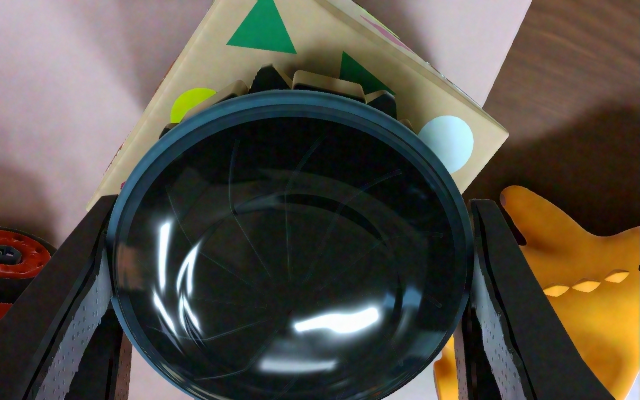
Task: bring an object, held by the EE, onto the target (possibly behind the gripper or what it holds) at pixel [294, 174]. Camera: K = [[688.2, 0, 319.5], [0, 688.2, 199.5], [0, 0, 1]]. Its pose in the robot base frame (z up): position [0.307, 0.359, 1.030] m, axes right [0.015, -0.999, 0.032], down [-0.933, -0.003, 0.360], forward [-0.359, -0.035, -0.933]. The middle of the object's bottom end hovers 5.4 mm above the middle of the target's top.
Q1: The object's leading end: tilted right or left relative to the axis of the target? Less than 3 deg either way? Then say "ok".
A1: ok
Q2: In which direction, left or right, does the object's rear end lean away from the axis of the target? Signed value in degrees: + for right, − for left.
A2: -1
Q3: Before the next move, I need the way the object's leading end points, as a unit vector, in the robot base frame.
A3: [0.00, -0.02, -1.00]
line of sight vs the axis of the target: 19 deg
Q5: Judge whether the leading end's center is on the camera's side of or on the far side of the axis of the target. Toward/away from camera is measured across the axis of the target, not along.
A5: far side
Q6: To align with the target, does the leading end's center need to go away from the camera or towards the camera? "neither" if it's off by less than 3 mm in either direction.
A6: towards
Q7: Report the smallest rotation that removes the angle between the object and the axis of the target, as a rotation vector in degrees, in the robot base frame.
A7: [1, 0, 0]
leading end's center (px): (295, 213)
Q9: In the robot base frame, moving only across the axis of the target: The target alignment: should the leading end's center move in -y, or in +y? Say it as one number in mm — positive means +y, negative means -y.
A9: 0.1
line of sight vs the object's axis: 22 deg
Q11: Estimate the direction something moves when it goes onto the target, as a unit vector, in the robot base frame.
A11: [0.00, 0.00, -1.00]
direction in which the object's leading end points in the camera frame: [-0.01, -0.36, 0.93]
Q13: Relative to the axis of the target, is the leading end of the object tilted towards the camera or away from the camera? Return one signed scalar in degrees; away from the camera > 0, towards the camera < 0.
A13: 0
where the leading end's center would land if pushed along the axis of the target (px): (295, 202)
